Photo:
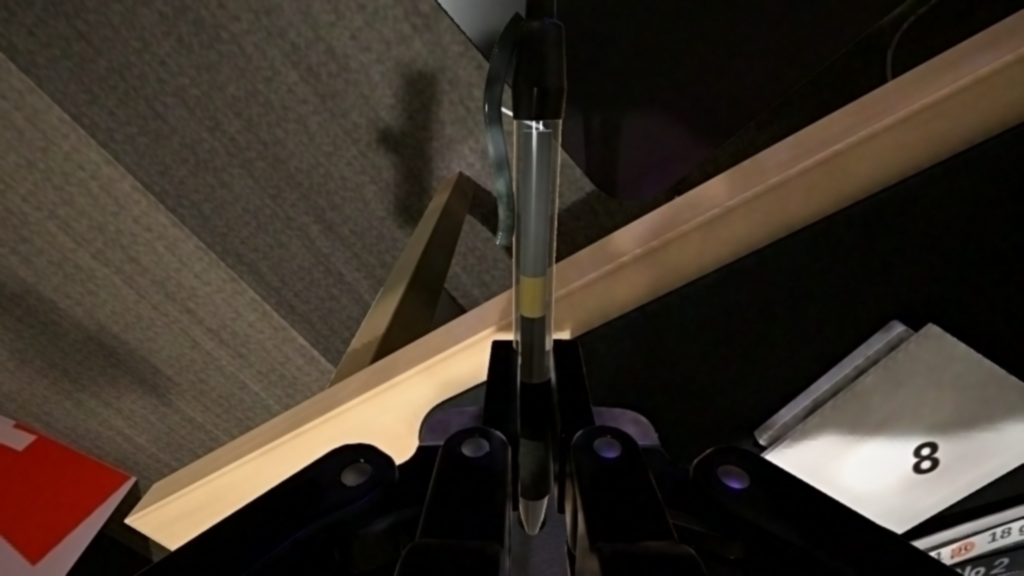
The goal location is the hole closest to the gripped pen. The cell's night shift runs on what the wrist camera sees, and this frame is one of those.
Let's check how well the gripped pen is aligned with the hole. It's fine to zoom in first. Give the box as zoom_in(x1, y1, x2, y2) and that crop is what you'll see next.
zoom_in(420, 386, 610, 576)
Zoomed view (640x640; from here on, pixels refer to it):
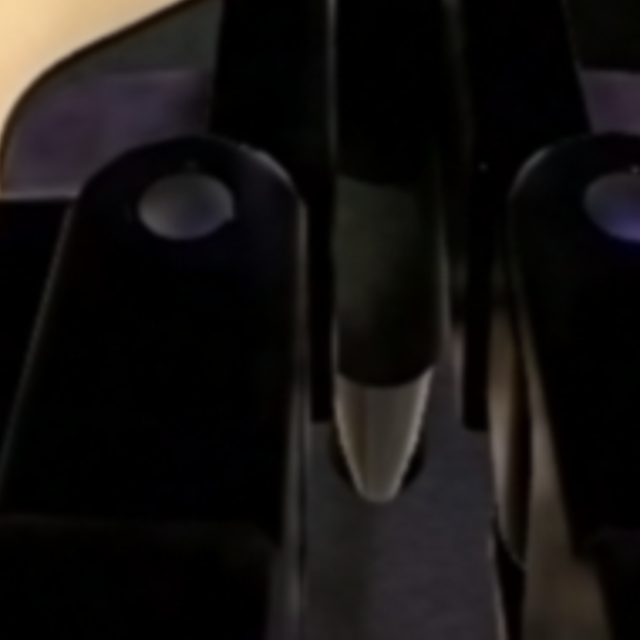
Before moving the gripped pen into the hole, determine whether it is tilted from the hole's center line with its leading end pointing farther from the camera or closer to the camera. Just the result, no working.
Closer
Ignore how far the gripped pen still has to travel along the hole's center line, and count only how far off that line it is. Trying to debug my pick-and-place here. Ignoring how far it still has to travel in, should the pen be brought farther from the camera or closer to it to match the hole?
Farther
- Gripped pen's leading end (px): (377, 484)
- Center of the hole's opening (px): (377, 445)
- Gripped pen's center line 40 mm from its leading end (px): (383, 119)
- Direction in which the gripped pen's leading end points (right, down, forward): [0.01, 0.93, 0.37]
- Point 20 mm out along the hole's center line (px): (379, 307)
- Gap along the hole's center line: 7.0 mm
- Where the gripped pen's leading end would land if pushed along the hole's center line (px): (376, 531)
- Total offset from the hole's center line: 8.5 mm
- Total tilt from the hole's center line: 8 degrees
